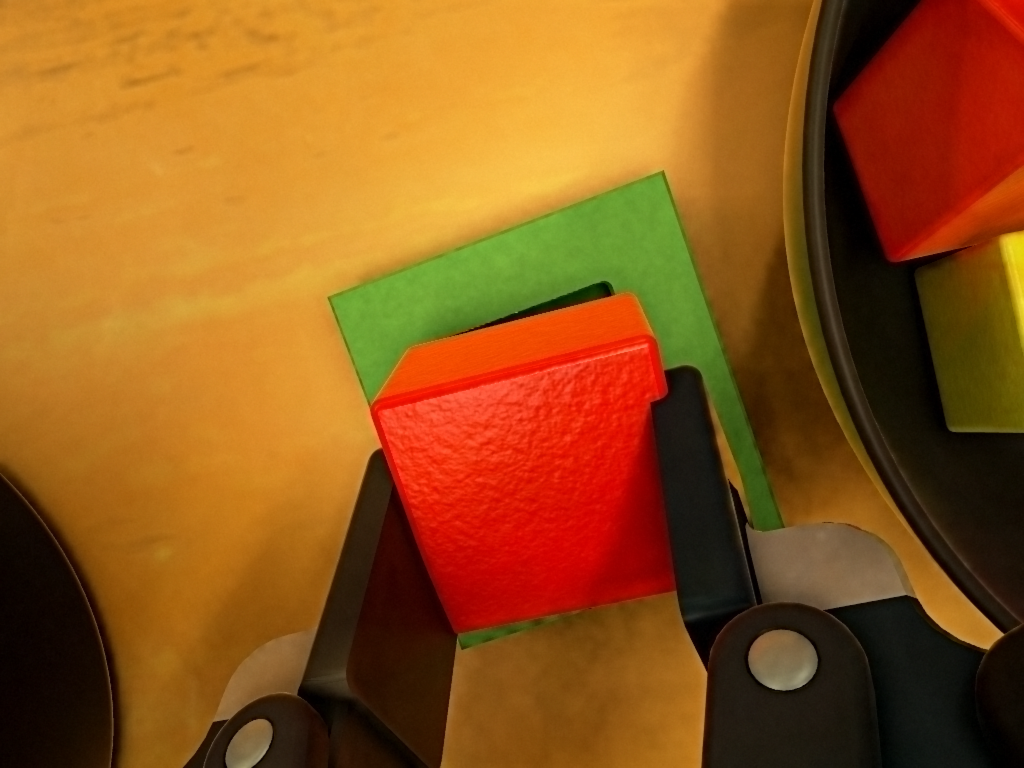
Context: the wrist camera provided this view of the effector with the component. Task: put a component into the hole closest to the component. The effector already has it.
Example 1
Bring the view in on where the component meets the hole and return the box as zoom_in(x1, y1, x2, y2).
zoom_in(230, 200, 720, 690)
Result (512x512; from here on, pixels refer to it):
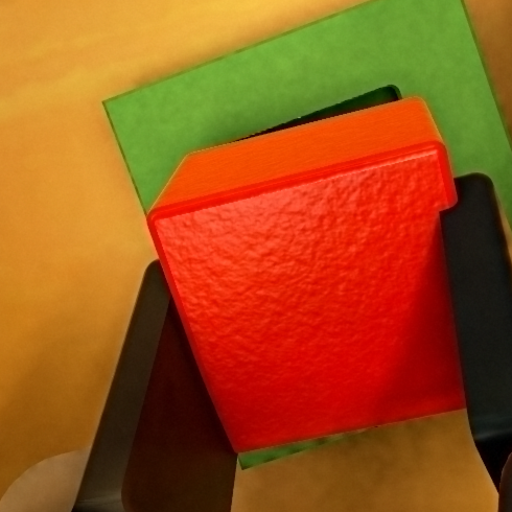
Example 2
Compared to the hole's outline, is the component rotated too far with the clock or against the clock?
with
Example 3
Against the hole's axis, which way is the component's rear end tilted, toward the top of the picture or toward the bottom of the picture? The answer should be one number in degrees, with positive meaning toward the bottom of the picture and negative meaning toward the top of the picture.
+13
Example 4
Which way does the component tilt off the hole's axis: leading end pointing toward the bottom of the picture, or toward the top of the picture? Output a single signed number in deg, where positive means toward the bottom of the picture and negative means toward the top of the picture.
-13
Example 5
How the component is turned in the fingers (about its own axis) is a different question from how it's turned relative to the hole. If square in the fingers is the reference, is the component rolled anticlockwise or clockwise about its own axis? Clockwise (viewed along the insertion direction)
Clockwise
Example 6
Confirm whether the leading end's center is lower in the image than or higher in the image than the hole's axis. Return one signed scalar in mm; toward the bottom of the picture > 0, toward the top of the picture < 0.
+0.1
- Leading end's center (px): [330, 233]
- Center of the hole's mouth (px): [331, 213]
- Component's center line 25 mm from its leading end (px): [327, 312]
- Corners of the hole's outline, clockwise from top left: [200, 153], [396, 81], [463, 274], [270, 339]
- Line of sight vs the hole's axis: 8 degrees
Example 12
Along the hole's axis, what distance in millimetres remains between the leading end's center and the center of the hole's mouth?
Unclear from nearly end-on: roughly 10 to 25 mm. A look from the side would settle it.
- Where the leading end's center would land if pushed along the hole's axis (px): [332, 214]
